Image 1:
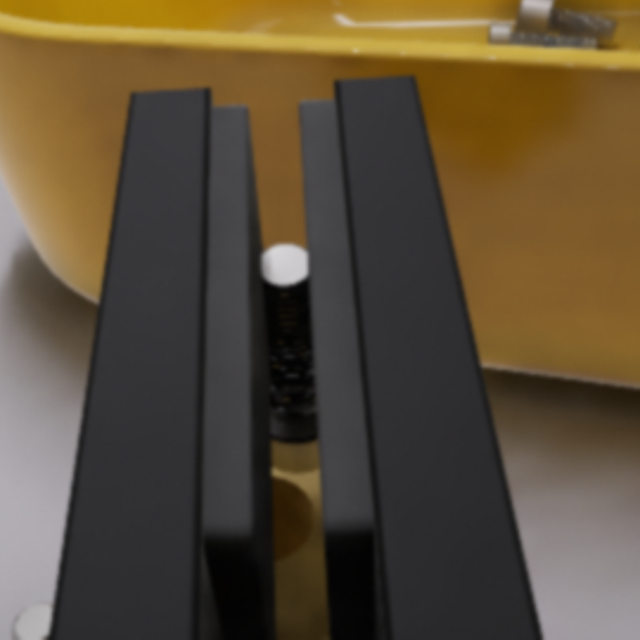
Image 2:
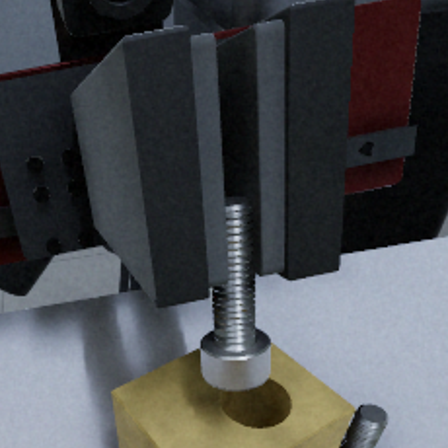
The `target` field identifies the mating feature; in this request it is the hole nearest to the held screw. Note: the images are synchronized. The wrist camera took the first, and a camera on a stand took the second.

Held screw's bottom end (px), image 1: [298, 431]
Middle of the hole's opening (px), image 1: [258, 518]
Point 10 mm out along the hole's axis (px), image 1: [249, 445]
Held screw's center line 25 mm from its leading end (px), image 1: [285, 271]
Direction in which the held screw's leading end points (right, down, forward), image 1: [0.07, 0.79, 0.61]
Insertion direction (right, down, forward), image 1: [0.10, 0.91, 0.39]
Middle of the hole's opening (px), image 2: [254, 400]
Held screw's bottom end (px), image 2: [235, 374]
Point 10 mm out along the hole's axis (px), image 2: [262, 359]
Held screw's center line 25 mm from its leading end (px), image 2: [231, 209]
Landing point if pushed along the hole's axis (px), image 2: [230, 413]
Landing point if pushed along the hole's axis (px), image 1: [305, 502]
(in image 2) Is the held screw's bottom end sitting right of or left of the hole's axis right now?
Left
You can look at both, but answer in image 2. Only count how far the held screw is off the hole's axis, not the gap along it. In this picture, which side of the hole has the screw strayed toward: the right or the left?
It has strayed toward the left.
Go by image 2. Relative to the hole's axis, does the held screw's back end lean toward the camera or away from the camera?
Away
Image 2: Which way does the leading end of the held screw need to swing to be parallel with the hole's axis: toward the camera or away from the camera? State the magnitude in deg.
Away, 12 degrees
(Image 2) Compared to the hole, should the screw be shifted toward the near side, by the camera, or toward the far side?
Toward the far side, 3.9 mm.
